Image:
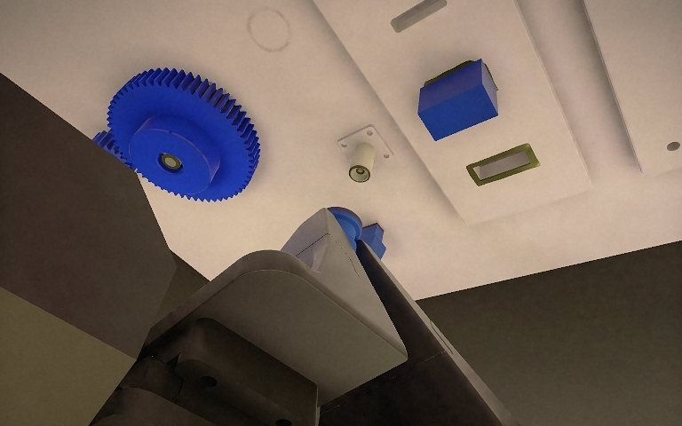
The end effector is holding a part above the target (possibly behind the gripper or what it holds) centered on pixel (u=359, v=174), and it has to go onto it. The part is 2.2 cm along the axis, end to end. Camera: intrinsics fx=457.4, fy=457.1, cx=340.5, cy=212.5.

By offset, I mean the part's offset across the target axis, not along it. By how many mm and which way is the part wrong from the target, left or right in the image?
2 mm left
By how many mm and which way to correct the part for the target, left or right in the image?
2 mm right
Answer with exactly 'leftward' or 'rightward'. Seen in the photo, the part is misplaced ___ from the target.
leftward
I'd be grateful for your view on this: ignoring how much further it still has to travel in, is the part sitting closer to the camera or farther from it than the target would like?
closer
